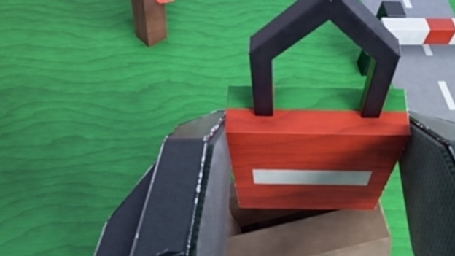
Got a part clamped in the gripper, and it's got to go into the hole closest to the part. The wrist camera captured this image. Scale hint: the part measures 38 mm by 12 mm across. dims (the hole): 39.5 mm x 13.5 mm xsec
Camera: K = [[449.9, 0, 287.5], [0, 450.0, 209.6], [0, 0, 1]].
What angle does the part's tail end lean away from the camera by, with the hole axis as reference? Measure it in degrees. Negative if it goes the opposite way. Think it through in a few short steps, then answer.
Leading end at (307, 190)
50 mm back along its center line: (321, 69)
If it were straight, that would be at (271, 68)
The difference has a component of 15.4 px toward the camera
At about 4.13 px/mm, that's 15.4 / 4.13 = 3.7 mm
Its tail end leans asin(3.7 / 50) = 4° that way, so its leading end points away from the camera
So: -4
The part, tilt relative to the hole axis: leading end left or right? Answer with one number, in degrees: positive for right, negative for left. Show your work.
Leading end at (307, 190)
50 mm back along its center line: (321, 69)
If it were straight, that would be at (271, 68)
The difference has a component of 47.0 px right
At about 5.41 px/mm, that's 47.0 / 5.41 = 8.7 mm
Its tail end leans asin(8.7 / 50) = 10° that way, so its leading end points left
So: -10
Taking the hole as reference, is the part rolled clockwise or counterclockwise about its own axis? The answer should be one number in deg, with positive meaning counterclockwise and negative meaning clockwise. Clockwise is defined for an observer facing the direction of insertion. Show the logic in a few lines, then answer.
Across its leading end, its midline runs from (240, 189) to (373, 191)
Matched to the hole, that would run from (241, 201) to (371, 179)
So it's rolled about 12° clockwise
So: -12
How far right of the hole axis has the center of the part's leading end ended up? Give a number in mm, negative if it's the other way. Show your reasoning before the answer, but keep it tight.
Leading end at (307, 190), hole at (285, 203)
Gap along the axis ≈ 9.5 mm
Pushed straight in, it lands at (311, 204)
Its miss has a component of 23.9 px right
Scale that way ≈ 3.26 px/mm
Offset = 23.9 / 3.26 = 7.3 mm
So: 7.3
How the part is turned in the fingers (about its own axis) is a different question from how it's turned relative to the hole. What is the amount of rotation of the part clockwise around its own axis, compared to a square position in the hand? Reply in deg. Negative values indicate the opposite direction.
2
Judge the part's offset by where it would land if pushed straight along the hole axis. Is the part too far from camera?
No
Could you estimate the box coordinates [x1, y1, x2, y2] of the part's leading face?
[239, 170, 374, 210]
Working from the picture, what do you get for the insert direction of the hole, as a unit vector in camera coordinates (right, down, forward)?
[0.17, 0.41, 0.89]
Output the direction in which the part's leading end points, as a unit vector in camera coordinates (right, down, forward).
[-0.02, 0.40, 0.92]
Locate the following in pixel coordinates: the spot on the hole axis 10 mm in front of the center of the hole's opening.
(279, 188)
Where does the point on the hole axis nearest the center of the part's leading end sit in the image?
(279, 188)
